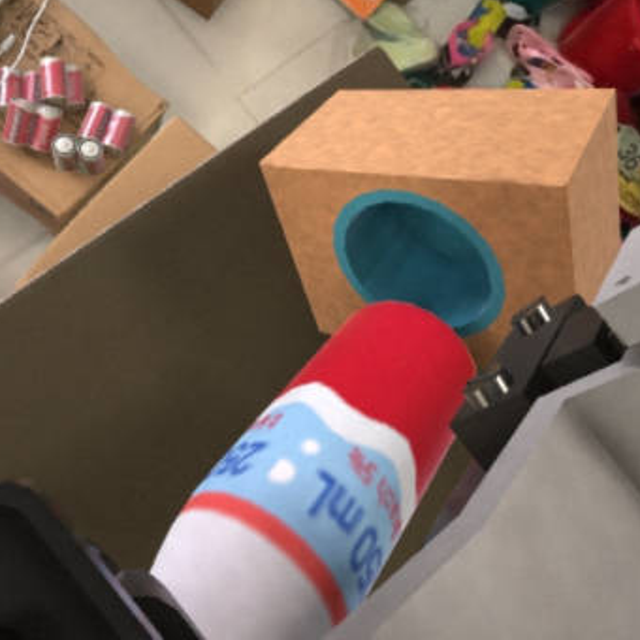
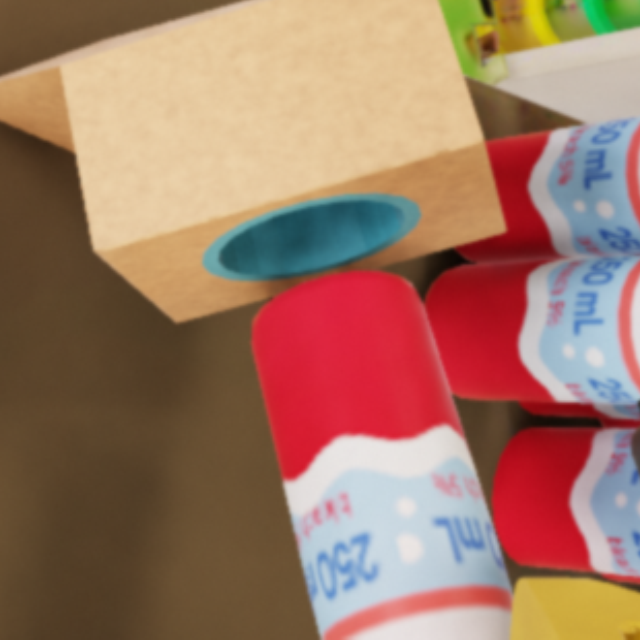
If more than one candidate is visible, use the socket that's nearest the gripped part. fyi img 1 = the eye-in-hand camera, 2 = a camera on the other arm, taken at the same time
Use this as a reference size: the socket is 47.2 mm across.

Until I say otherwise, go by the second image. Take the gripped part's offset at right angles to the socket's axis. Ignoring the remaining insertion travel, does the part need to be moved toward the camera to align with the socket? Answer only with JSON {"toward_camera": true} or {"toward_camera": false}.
{"toward_camera": true}

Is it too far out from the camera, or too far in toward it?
Too far out from the camera, 28.7 mm.

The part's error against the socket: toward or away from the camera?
Away

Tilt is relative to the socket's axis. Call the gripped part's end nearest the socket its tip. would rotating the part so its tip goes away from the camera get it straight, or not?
no

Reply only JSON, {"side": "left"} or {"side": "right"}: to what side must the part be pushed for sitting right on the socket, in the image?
{"side": "left"}
